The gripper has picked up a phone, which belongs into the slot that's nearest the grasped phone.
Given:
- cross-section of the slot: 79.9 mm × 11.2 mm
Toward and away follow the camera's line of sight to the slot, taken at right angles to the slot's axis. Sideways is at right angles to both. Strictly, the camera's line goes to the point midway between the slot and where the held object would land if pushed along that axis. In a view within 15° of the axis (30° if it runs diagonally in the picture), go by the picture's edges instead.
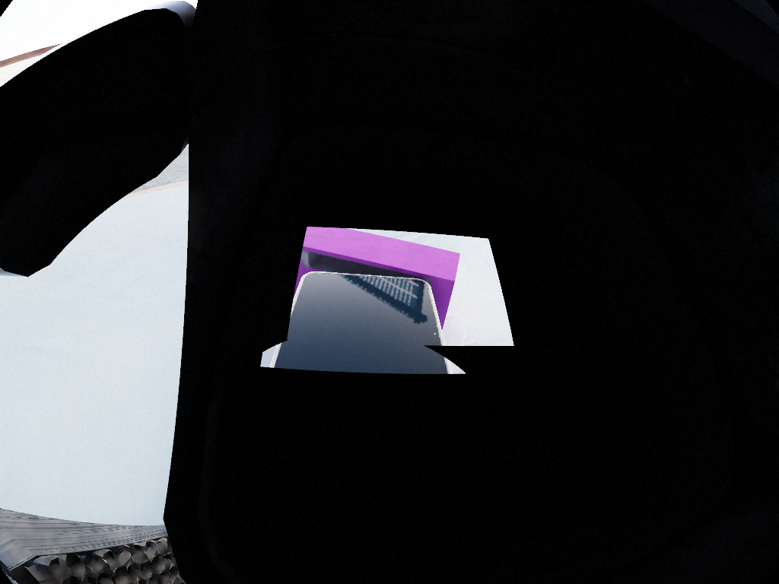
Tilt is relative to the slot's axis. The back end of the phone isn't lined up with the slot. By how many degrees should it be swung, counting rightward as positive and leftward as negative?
-16°
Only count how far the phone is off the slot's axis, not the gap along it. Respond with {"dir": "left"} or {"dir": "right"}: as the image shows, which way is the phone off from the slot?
{"dir": "right"}
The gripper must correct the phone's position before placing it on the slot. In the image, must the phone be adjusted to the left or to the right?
To the left
